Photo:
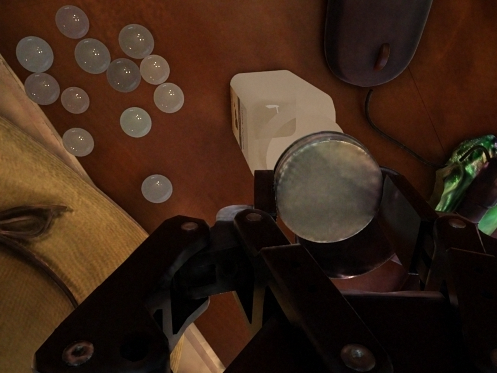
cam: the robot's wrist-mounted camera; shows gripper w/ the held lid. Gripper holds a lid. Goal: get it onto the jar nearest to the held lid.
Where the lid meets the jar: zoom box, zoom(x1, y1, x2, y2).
zoom(190, 40, 400, 250)
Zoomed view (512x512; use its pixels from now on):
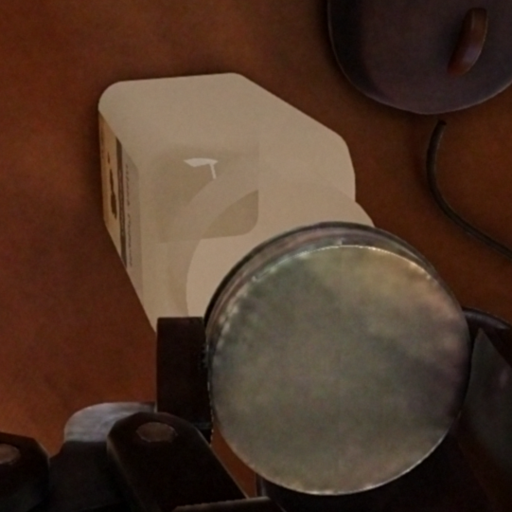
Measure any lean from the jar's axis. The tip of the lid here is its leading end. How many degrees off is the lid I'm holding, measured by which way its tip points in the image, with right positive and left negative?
9°
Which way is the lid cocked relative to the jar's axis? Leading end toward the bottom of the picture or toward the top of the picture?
Down
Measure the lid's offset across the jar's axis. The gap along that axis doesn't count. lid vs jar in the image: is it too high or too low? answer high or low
low
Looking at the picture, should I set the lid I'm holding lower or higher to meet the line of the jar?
higher
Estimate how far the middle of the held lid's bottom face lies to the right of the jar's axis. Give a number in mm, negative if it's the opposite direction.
+1
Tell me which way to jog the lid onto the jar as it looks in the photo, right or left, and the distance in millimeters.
Left, 1 millimeter
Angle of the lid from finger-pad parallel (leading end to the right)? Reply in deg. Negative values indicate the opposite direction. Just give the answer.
0
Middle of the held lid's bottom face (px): (326,351)
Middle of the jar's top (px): (286,283)
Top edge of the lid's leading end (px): (334,220)
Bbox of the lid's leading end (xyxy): [197, 220, 455, 471]
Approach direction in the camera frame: [-0.17, -0.42, 0.89]
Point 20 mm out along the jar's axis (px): (321,326)
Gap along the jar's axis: 20 mm
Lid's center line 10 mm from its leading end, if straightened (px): (347,377)
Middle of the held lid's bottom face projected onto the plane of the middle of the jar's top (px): (290,306)
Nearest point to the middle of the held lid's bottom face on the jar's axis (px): (321,326)
